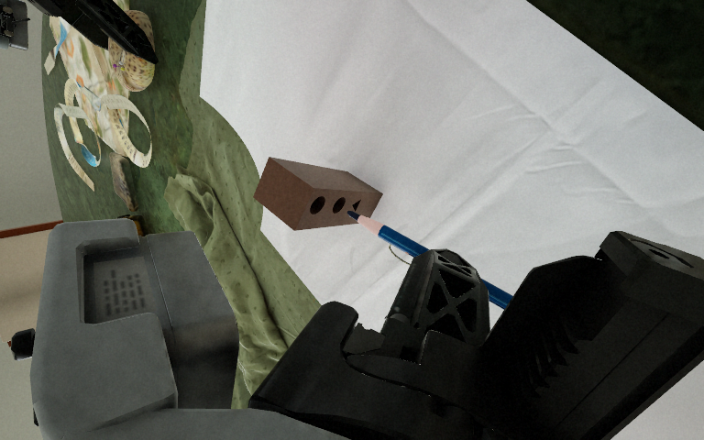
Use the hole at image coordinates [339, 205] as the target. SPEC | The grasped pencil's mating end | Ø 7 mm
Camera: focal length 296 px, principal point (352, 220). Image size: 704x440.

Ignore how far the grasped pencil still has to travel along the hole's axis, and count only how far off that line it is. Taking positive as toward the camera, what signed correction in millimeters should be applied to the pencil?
-8.1 mm
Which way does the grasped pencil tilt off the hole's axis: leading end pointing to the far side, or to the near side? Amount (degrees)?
near side, 2°
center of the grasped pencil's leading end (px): (347, 211)
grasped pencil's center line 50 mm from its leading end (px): (433, 260)
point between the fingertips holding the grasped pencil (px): (446, 263)
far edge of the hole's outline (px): (342, 207)
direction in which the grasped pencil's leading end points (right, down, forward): [-0.80, -0.46, 0.38]
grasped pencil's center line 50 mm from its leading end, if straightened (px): (428, 268)
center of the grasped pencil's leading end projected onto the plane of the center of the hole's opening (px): (333, 201)
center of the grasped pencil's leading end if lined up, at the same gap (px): (352, 214)
